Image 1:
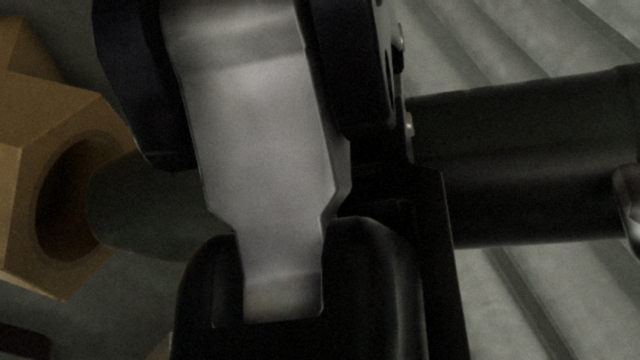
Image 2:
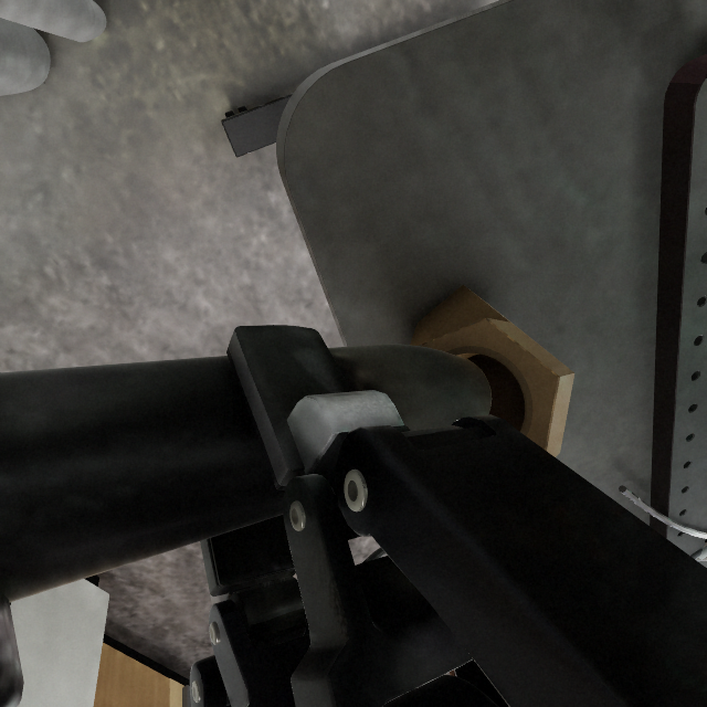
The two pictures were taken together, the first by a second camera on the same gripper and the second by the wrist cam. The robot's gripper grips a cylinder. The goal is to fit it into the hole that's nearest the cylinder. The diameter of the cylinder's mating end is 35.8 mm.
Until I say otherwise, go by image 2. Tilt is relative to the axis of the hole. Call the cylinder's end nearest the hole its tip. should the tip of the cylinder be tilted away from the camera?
yes
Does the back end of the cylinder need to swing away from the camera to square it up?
No
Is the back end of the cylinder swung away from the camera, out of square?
Yes
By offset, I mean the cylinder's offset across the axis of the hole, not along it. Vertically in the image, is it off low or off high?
High
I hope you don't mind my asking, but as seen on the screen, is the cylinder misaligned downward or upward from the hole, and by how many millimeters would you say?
Upward, 4 mm
